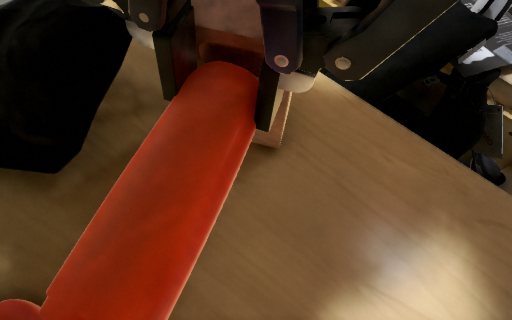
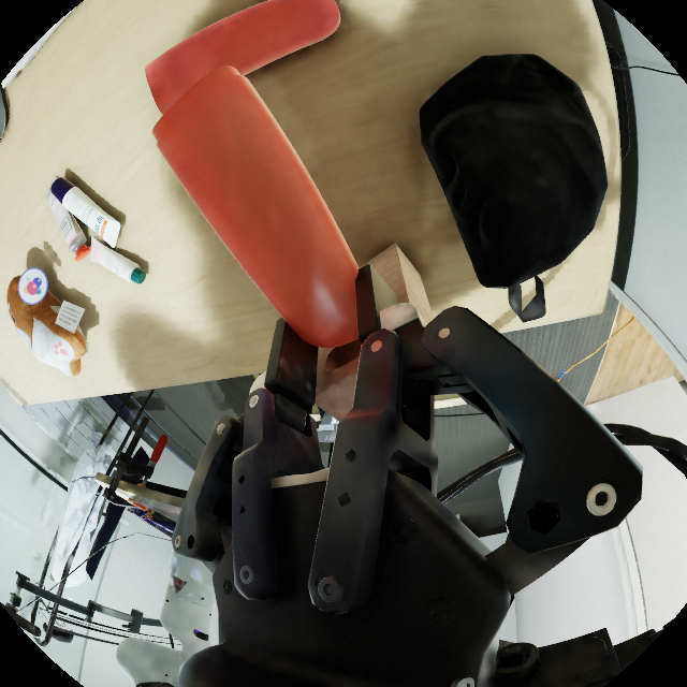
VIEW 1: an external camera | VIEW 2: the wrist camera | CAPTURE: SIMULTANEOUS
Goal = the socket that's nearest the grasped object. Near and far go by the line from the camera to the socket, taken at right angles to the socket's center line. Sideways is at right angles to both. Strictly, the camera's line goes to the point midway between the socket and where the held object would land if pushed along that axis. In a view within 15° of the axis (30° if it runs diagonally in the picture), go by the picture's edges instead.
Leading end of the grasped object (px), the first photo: [239, 70]
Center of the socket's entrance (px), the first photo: [237, 60]
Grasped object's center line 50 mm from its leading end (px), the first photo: [185, 166]
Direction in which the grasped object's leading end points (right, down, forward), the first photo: [0.42, -0.85, 0.30]
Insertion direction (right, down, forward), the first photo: [0.24, -0.89, 0.38]
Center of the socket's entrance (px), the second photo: [355, 345]
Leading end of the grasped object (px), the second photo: [349, 338]
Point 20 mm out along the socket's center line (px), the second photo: [323, 314]
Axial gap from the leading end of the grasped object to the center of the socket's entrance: 2.4 mm
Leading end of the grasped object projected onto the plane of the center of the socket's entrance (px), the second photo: [352, 342]
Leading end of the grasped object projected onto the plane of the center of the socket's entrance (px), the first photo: [240, 66]
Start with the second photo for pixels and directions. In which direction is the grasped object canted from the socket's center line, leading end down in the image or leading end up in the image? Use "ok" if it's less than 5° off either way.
Down
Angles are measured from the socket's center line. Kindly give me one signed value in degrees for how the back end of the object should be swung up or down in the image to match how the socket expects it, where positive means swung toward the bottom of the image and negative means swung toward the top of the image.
+11°
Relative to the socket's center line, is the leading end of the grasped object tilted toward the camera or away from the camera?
Away
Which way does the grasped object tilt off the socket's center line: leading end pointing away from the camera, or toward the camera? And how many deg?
Away, 2°
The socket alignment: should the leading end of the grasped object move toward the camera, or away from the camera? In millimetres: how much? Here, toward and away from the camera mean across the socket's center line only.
Toward, 3.8 mm
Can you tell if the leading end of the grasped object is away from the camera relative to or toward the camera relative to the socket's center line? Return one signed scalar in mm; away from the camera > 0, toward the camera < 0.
+3.8
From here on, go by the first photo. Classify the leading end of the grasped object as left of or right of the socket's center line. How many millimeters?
Right, 2.3 mm
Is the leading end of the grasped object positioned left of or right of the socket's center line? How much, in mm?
Right, 2.3 mm
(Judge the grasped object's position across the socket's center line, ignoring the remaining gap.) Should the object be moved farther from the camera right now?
No
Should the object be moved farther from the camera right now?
No
